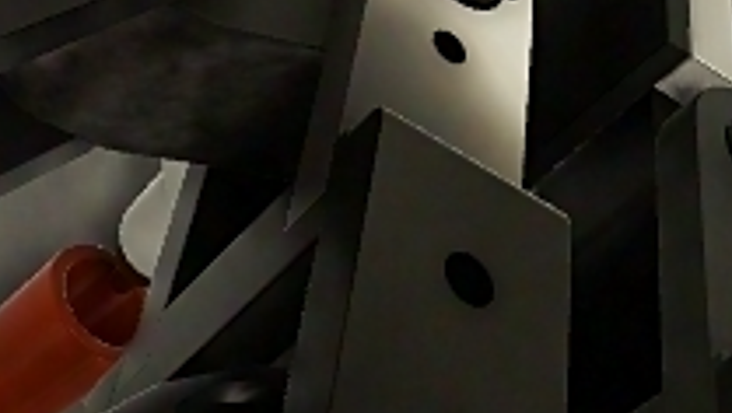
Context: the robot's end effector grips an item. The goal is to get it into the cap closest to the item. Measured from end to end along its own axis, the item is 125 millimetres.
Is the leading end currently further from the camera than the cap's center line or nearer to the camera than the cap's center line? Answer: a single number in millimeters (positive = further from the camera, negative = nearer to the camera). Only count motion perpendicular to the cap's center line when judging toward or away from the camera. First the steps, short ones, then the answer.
Leading end at (112, 291), cap at (106, 300)
Gap along the axis ≈ 0.3 mm
Pushed straight in, it lands at (110, 293)
Its miss has a component of 7.9 px further from the camera
Scale that way ≈ 5.29 px/mm
Offset = 7.9 / 5.29 = 1.5 mm
Answer: 1.5
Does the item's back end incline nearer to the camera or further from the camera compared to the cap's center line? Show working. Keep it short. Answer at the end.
Leading end at (112, 291)
10 mm back along its center line: (150, 252)
If it were straight, that would be at (164, 249)
The difference has a component of 10.8 px nearer to the camera
At about 5.05 px/mm, that's 10.8 / 5.05 = 2.1 mm
Its back end leans asin(2.1 / 10) = 12° that way, so its leading end points further from the camera
Answer: Nearer
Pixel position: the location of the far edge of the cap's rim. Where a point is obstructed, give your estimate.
(130, 280)
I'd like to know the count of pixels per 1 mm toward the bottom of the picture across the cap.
8.1
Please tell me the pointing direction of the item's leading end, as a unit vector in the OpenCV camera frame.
[-0.58, 0.63, 0.52]
